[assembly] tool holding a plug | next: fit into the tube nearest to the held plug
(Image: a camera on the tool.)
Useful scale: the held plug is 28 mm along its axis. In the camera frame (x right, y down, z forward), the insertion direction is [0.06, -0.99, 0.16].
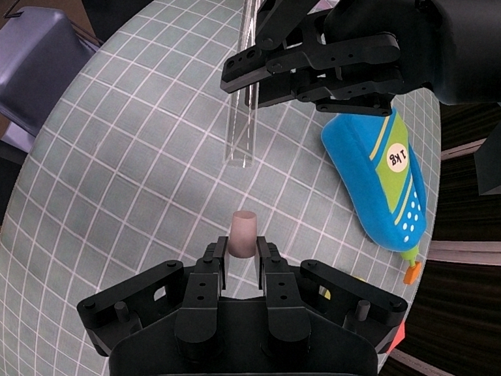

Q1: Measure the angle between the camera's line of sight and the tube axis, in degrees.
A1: 75
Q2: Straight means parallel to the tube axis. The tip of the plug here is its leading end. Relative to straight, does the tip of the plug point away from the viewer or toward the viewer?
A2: toward
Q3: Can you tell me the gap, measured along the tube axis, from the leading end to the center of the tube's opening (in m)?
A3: 0.0292
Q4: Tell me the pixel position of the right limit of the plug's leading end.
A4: (257, 215)
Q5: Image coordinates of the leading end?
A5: (245, 214)
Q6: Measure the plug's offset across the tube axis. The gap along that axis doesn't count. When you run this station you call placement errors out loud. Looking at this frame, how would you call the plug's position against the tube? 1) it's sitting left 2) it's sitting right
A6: 2
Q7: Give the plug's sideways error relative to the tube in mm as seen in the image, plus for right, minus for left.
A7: +6.4 mm
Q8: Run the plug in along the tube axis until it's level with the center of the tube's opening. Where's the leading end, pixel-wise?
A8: (247, 169)
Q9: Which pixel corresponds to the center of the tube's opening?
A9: (238, 164)
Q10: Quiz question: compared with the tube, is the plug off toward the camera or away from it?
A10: Away from it
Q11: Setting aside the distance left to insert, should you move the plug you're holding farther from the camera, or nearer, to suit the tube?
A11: Nearer
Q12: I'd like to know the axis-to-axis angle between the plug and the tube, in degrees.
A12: 23
